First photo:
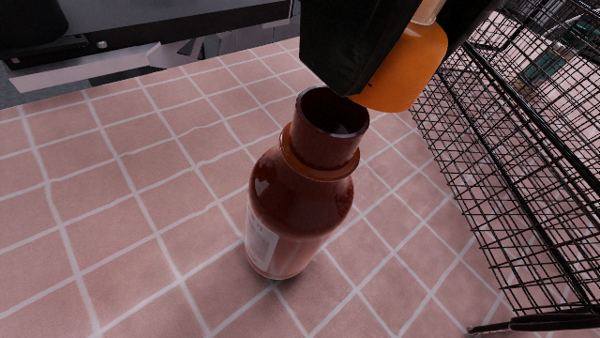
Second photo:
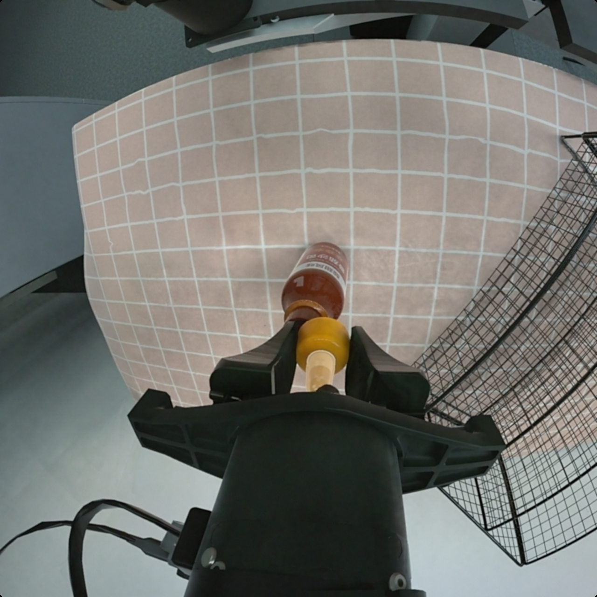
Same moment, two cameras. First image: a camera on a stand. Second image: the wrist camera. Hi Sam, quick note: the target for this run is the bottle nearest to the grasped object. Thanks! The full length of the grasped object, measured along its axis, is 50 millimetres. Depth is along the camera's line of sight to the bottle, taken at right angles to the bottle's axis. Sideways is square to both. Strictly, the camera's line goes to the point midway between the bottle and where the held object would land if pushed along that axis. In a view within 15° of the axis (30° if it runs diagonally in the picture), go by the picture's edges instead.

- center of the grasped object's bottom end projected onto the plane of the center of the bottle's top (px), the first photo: [362, 94]
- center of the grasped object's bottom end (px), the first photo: [369, 81]
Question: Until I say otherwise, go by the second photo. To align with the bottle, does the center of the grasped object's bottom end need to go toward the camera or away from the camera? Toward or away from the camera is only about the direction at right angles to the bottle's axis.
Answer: away
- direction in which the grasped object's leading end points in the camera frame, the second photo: [0.11, -0.44, 0.89]
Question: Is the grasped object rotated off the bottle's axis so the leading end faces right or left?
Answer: left
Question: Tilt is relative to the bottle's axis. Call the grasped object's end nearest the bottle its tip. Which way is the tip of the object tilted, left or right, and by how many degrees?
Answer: Left, 5 degrees
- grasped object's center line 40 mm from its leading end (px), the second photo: [320, 384]
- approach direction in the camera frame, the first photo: [-0.19, 0.57, 0.80]
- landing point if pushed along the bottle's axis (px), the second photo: [324, 334]
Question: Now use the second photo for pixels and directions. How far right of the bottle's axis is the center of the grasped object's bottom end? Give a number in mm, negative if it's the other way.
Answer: 14.5
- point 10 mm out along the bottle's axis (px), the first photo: [344, 82]
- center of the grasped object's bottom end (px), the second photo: [323, 339]
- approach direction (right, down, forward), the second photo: [0.19, -0.42, 0.88]
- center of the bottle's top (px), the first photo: [333, 109]
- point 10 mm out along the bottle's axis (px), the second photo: [297, 343]
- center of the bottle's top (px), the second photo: [300, 334]
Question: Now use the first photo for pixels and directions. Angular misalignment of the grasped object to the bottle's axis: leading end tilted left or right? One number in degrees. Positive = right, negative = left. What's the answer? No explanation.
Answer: -3
